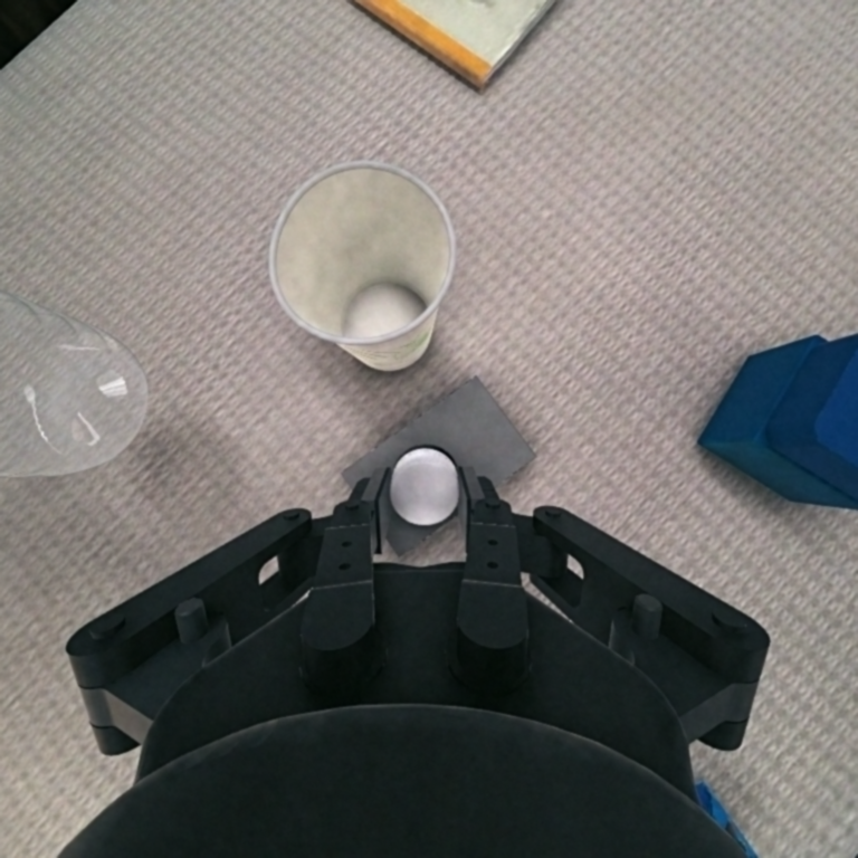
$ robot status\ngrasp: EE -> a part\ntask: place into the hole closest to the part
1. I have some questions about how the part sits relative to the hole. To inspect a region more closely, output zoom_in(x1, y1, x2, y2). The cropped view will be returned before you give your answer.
zoom_in(370, 420, 490, 540)
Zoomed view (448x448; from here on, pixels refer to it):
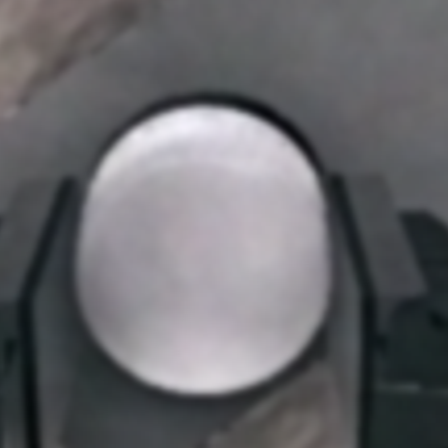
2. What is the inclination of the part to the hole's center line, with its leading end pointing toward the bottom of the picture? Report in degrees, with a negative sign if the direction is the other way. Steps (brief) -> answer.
Leading end at [205, 223]
10 mm back along its center line: [203, 252]
If it were straight, that would be at [203, 228]
The difference has a component of 23.8 px toward the bottom of the picture
At about 8.14 px/mm, that's 23.8 / 8.14 = 2.9 mm
Its tail end leans asin(2.9 / 10) = 17° that way, so its leading end points toward the top of the picture
=> -17
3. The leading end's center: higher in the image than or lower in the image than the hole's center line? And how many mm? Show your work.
Leading end at [205, 223], hole at [208, 216]
Gap along the axis ≈ 8.8 mm
Pushed straight in, it lands at [206, 219]
Its miss has a component of 3.0 px toward the bottom of the picture
Scale that way ≈ 7.28 px/mm
Offset = 3.0 / 7.28 = 0.4 mm
=> 0.4 mm lower
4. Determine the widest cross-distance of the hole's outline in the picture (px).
254
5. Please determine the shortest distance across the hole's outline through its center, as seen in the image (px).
248
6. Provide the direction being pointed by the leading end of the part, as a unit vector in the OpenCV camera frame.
[0.01, -0.21, 0.98]
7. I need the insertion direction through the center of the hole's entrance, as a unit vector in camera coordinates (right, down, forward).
[0.01, 0.08, 1.00]
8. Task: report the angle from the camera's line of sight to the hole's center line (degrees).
4
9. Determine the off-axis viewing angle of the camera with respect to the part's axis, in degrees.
21
